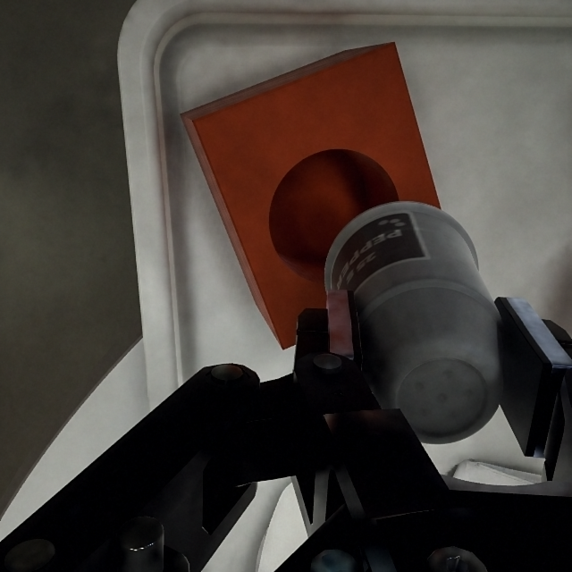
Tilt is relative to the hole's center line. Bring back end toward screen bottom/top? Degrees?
Toward screen top, 6°

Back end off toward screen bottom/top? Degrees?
Toward screen bottom, 6°

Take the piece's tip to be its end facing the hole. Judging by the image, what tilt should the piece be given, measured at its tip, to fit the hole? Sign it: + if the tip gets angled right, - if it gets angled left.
-15°

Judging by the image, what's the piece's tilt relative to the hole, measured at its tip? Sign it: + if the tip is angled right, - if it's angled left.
15°

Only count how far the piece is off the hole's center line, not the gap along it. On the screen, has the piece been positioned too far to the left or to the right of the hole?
It has been positioned too far to the right.

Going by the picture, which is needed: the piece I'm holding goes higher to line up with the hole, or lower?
higher

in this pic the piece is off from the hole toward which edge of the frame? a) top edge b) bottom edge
b

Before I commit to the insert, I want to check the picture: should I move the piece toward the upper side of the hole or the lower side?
Move it toward the upper side in the picture.
